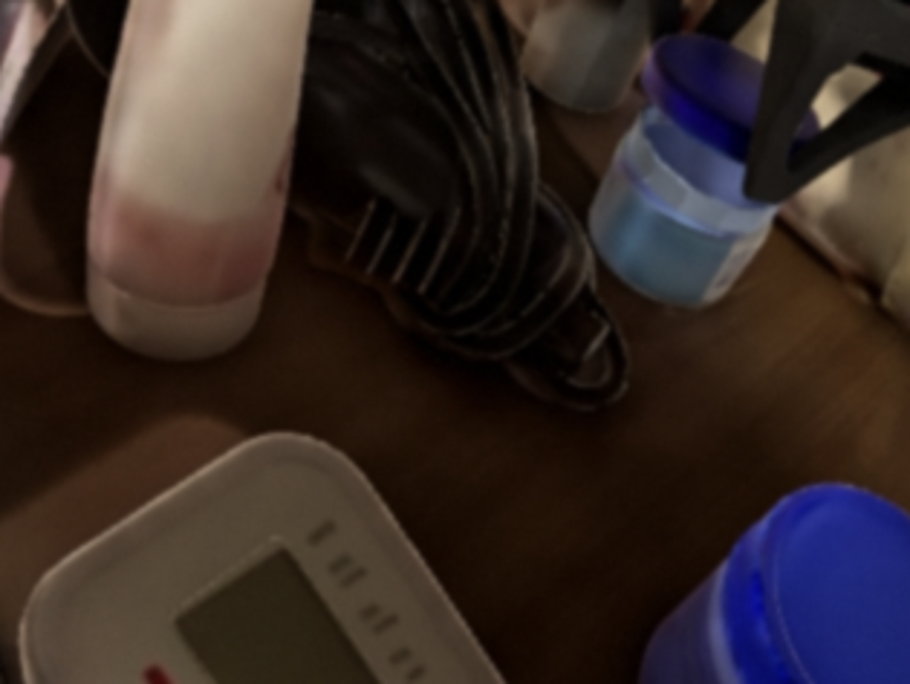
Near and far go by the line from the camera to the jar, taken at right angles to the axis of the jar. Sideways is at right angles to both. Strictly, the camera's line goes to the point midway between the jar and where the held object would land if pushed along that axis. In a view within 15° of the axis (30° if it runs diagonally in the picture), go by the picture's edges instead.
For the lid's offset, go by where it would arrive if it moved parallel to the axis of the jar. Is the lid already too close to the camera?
Yes
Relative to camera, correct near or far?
Far
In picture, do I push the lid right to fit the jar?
Yes
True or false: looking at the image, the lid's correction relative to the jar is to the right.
True
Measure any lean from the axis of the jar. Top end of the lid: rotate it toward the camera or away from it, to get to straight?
Toward
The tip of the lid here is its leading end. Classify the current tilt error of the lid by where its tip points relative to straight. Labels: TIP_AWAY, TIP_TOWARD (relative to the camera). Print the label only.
TIP_TOWARD
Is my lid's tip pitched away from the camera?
No.
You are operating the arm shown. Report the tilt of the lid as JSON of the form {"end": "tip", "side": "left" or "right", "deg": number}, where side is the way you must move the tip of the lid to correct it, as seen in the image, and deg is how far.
{"end": "tip", "side": "left", "deg": 4}
